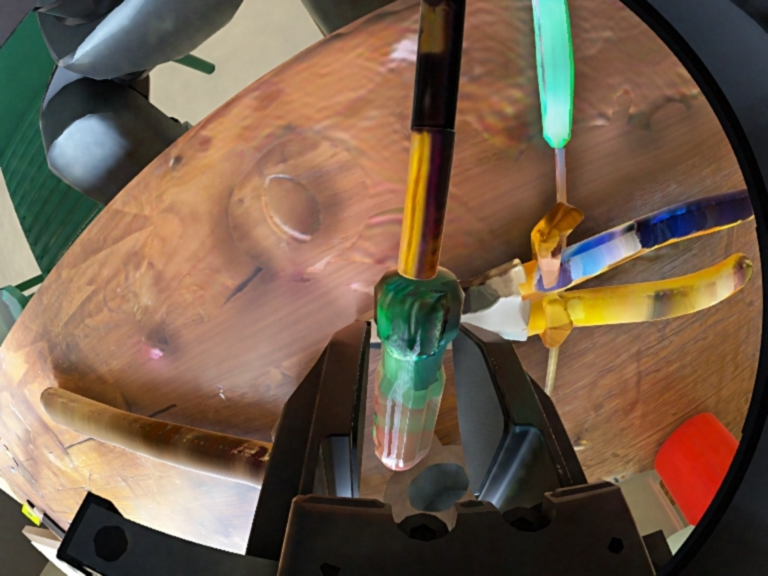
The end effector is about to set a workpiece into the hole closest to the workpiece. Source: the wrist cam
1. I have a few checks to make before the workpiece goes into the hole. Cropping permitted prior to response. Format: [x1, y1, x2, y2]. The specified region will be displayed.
[280, 270, 550, 540]
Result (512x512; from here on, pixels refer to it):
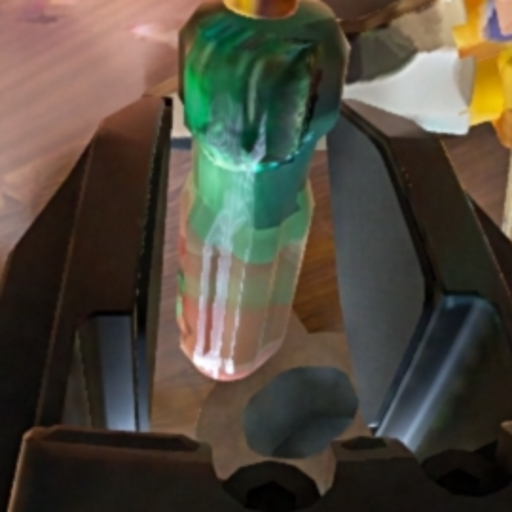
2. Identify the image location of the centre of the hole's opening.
(299, 410)
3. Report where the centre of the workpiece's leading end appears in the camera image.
(226, 352)
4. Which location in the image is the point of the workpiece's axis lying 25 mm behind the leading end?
(237, 280)
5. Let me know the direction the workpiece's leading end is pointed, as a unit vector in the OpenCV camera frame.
[-0.05, 0.88, 0.48]
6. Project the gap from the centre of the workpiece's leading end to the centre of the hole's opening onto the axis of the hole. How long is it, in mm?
20.6 mm
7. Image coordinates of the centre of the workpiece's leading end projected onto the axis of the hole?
(274, 354)
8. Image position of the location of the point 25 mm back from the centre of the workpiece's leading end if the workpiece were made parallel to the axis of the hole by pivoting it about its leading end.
(186, 270)
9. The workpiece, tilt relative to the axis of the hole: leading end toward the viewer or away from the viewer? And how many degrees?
16.0° away
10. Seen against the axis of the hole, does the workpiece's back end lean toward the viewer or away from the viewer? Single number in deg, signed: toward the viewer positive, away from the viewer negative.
16.0
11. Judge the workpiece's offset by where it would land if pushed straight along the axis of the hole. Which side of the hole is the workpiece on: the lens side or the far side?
the far side
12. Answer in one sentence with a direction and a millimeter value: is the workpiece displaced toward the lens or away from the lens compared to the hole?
It is displaced 6.7 mm away from the lens.
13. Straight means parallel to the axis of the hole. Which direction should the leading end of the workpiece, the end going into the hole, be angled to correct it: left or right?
right
